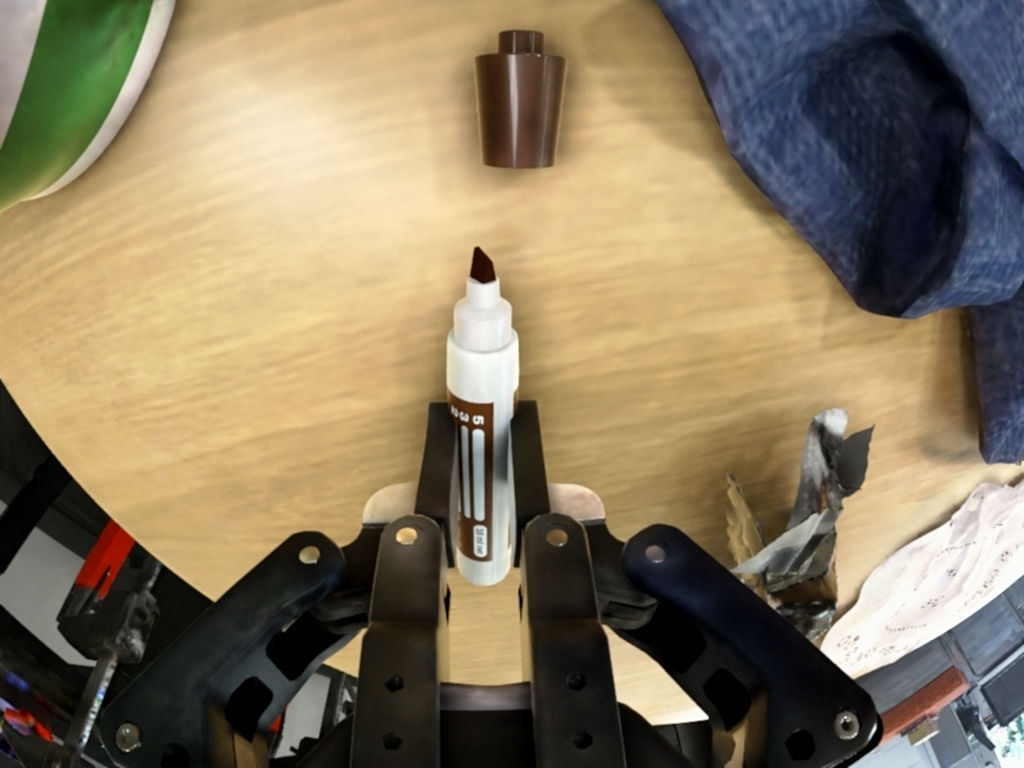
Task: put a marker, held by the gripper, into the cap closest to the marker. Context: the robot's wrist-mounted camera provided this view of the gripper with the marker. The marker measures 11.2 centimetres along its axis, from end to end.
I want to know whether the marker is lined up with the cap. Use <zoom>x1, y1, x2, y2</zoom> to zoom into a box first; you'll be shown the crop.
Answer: <zoom>360, 150, 640, 430</zoom>
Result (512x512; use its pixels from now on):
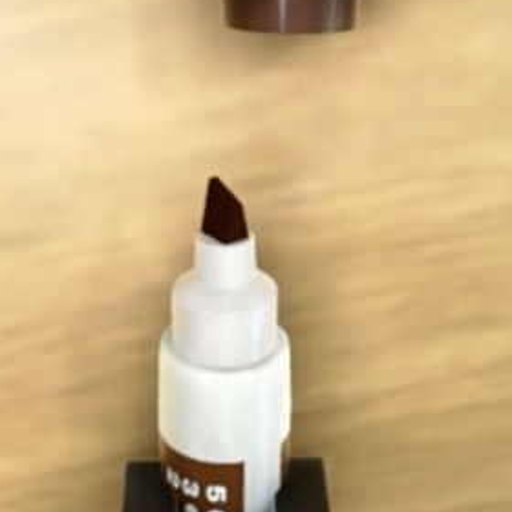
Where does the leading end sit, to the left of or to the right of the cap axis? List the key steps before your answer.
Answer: Leading end at (222, 181), cap at (289, 26)
Gap along the axis ≈ 16.5 mm
Pushed straight in, it lands at (222, 35)
Its miss has a component of 66.9 px to the left
Scale that way ≈ 9.07 px/mm
Offset = 66.9 / 9.07 = 7.4 mm
So: Left
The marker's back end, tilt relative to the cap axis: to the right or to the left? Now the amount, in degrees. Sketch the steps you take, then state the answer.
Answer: Leading end at (222, 181)
30 mm back along its center line: (221, 400)
If it were straight, that would be at (224, 411)
The difference has a component of 3.7 px to the left
At about 7.85 px/mm, that's 3.7 / 7.85 = 0.5 mm
Its back end leans asin(0.5 / 30) = 1° that way, so its leading end points to the right
So: Left, 1 degree
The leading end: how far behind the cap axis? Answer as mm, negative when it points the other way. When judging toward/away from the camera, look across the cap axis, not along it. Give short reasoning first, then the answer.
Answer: Leading end at (222, 181), cap at (289, 26)
Gap along the axis ≈ 16.5 mm
Pushed straight in, it lands at (222, 35)
Its miss has a component of 9.9 px toward the viewer
Scale that way ≈ 1.11 px/mm
Offset = 9.9 / 1.11 = 8.9 mm
So: -8.9
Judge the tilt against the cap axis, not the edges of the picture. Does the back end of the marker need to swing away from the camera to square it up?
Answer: No
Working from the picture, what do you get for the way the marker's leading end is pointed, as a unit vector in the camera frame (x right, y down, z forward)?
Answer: [0.04, -0.80, -0.60]
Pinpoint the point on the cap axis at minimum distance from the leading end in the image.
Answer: (286, 161)
